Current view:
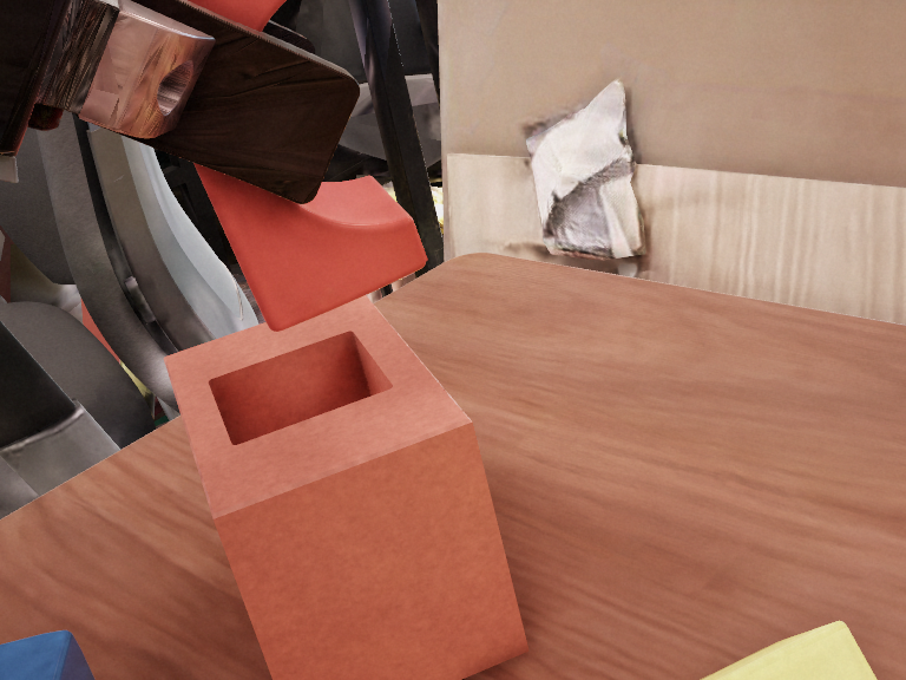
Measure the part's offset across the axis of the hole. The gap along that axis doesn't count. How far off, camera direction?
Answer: 17.1 mm too close to the camera.
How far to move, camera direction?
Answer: 17.1 mm away from the camera.
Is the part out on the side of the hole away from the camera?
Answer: No
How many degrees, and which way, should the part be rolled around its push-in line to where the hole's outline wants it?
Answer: 2.1° counterclockwise.
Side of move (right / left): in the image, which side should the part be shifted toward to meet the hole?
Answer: Left
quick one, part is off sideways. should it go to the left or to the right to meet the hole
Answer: to the left
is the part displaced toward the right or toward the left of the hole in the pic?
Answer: toward the right
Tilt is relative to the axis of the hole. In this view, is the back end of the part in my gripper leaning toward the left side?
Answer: Yes
